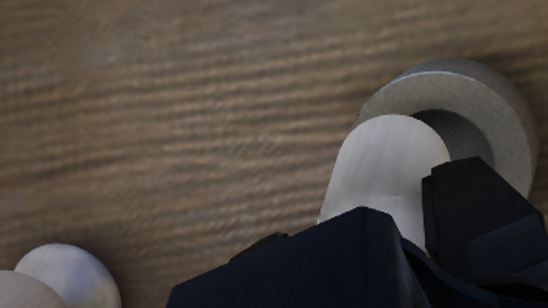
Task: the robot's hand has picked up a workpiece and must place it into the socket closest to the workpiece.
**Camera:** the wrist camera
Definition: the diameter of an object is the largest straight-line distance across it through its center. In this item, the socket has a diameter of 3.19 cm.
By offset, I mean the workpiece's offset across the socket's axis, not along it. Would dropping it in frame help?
Yes

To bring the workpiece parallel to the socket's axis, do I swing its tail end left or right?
Left

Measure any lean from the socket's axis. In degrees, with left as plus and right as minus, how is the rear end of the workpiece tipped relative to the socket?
-11°
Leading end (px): [393, 170]
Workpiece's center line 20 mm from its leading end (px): [392, 193]
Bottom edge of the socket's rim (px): [436, 221]
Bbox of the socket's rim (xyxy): [380, 109, 494, 221]
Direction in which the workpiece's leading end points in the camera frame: [0.01, -0.23, 0.97]
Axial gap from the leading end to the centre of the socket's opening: 17 mm
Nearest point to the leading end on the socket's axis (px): [426, 181]
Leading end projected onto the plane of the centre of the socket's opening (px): [406, 155]
